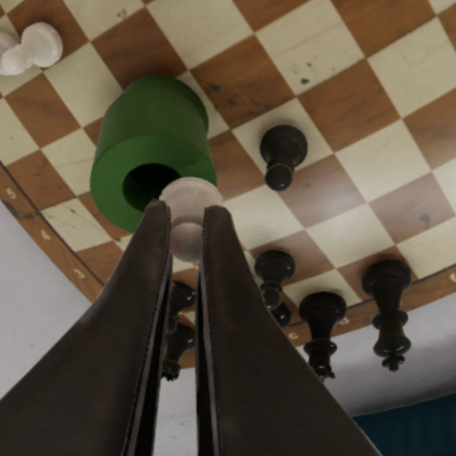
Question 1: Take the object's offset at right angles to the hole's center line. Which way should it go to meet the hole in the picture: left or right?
Left
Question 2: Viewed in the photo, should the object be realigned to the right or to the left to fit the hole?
Left
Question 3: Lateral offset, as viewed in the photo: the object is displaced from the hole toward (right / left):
Right
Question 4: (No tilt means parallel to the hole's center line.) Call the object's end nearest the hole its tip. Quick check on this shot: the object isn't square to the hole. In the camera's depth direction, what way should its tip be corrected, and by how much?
Toward the camera, 13°
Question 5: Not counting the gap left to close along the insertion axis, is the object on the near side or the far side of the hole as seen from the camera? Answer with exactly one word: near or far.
near
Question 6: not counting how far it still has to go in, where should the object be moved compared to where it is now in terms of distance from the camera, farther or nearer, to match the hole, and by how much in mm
farther, 2.3 mm
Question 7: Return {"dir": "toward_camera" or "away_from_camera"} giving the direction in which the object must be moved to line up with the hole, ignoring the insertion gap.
{"dir": "away_from_camera"}
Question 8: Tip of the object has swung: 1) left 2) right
2
